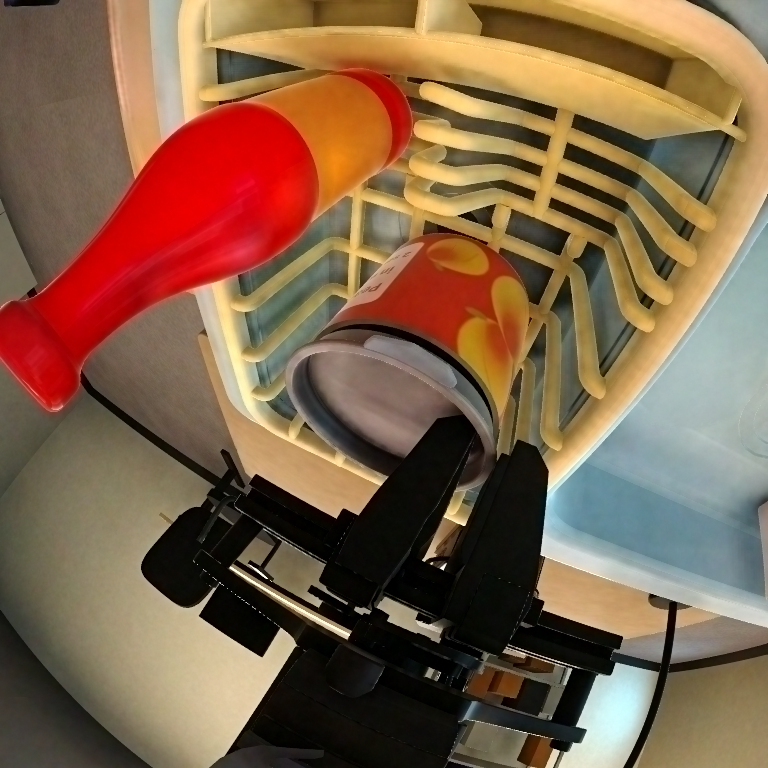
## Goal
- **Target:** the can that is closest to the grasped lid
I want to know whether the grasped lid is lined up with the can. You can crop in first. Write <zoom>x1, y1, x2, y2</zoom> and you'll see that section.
<zoom>240, 180, 570, 510</zoom>
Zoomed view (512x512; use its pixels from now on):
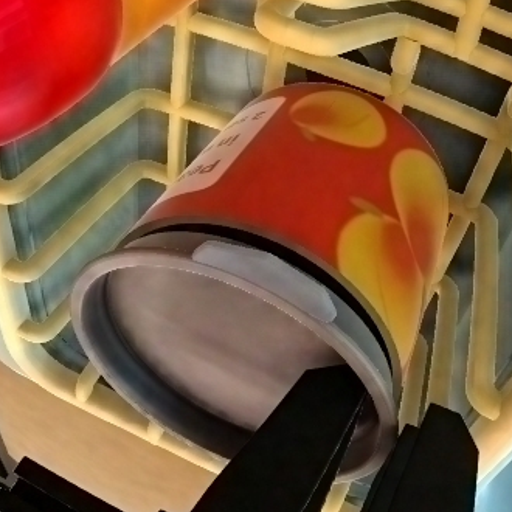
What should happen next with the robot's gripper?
Tilt the grasped lid's rear end 4° to the near side, pivoting on its leading end. Shift the grasped lid 3.8 mm to the far side. Then push it straight in.
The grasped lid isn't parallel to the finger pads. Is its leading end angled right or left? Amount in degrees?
2° left
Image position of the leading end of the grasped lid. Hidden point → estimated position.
(240, 352)
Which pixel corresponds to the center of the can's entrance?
(244, 346)
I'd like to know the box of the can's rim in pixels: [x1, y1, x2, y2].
[113, 223, 392, 439]
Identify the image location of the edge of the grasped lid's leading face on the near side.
(291, 263)
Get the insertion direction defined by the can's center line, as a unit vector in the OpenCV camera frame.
[0.43, -0.68, 0.60]
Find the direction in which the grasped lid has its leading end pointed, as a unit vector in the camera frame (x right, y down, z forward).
[0.43, -0.72, 0.55]
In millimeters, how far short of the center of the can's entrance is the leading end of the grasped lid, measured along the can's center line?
4.2 mm
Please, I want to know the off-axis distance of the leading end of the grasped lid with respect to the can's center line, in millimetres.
3.8
